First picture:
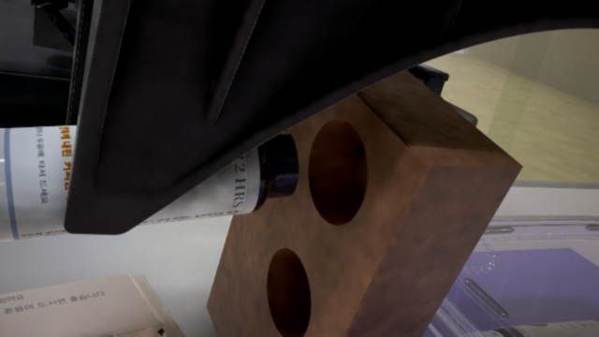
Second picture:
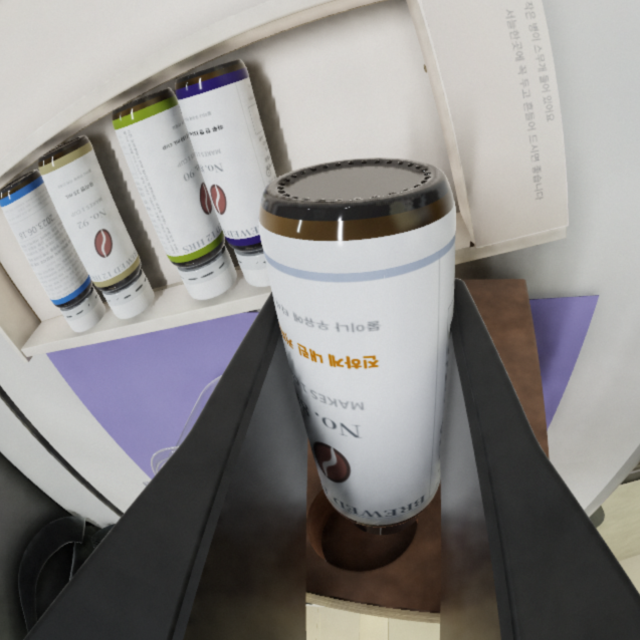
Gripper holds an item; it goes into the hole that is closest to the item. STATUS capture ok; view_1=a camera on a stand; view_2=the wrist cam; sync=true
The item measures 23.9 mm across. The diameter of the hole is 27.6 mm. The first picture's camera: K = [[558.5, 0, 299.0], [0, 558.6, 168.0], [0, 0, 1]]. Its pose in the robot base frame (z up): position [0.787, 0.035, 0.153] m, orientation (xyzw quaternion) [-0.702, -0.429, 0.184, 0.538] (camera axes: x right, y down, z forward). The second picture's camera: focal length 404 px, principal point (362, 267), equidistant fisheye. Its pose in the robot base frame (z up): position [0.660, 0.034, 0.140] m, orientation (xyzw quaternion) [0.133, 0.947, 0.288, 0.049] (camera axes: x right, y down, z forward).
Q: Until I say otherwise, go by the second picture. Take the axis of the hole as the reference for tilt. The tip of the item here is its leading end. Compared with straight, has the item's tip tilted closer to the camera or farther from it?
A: Closer to the camera.
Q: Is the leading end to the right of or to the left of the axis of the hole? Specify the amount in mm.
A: right, 6.5 mm
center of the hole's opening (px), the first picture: (335, 172)
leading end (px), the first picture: (285, 162)
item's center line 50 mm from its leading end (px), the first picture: (78, 178)
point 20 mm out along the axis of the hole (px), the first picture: (266, 172)
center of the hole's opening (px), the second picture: (361, 519)
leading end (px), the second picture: (383, 500)
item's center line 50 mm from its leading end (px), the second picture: (366, 317)
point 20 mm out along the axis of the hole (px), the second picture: (345, 487)
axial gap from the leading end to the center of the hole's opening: 11.4 mm
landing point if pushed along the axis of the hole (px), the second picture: (388, 517)
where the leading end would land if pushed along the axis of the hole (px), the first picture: (322, 162)
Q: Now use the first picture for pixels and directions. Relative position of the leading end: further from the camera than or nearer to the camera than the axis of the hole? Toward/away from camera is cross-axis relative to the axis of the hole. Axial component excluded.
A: further
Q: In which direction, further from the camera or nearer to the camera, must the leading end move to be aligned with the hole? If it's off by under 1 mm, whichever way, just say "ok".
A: nearer
